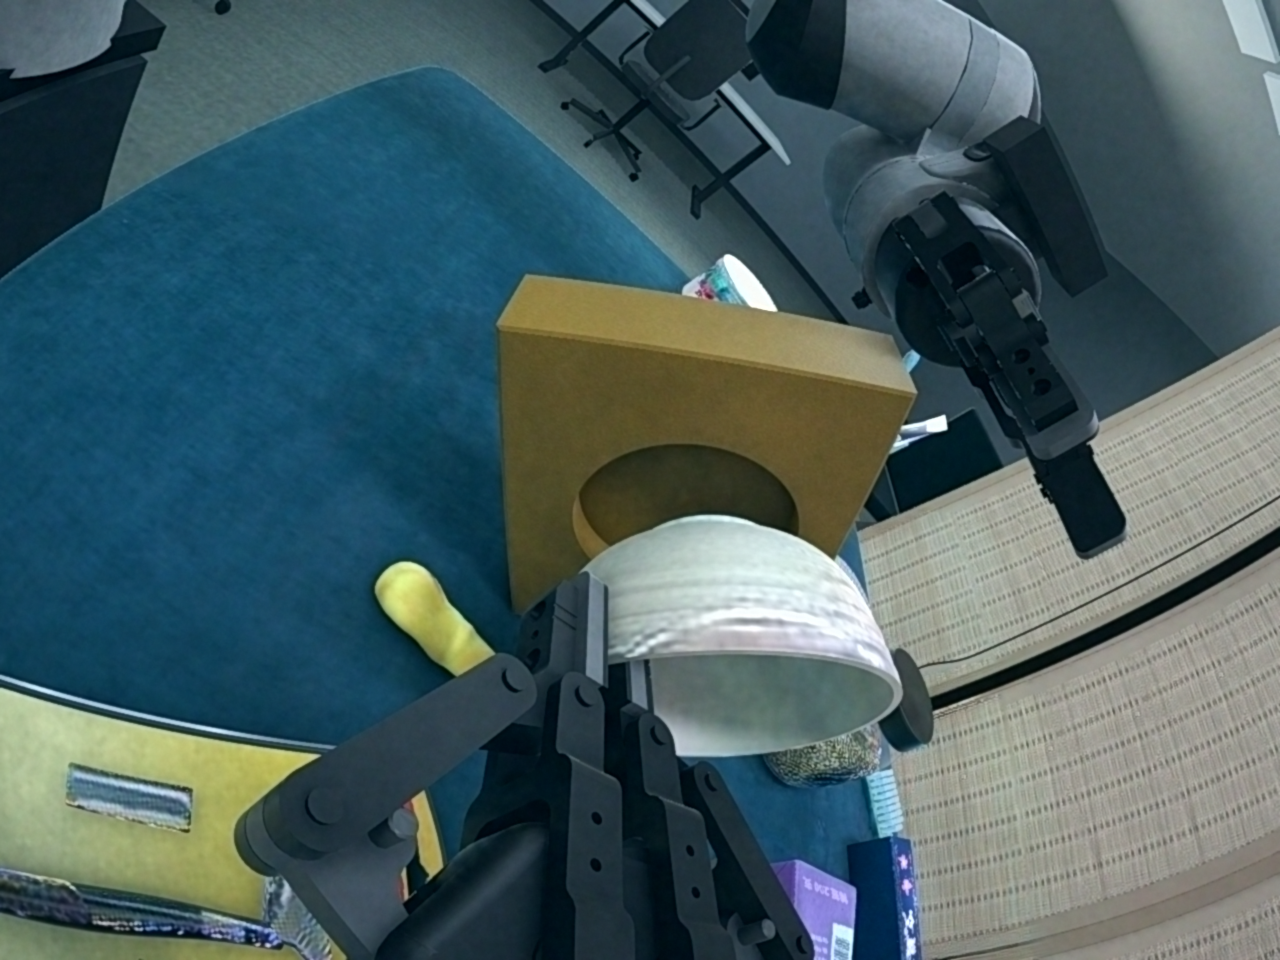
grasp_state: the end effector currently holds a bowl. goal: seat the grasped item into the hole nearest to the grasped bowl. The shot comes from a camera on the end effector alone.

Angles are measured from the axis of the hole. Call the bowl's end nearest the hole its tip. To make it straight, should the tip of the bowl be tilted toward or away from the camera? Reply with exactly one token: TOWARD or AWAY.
AWAY
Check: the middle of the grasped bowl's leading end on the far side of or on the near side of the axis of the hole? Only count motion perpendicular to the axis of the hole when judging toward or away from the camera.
Near side
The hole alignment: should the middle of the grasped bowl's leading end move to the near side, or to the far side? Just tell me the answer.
Far side
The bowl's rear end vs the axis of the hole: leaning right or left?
Right
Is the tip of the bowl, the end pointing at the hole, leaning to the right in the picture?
No
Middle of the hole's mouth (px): (685, 531)
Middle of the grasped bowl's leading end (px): (706, 554)
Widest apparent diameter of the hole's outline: 227 px
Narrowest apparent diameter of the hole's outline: 153 px
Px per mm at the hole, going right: 2.7
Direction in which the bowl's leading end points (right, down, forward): [0.04, -0.79, 0.61]
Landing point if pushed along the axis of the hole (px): (707, 529)
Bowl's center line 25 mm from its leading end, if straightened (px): (704, 612)
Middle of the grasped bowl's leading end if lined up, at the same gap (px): (683, 556)
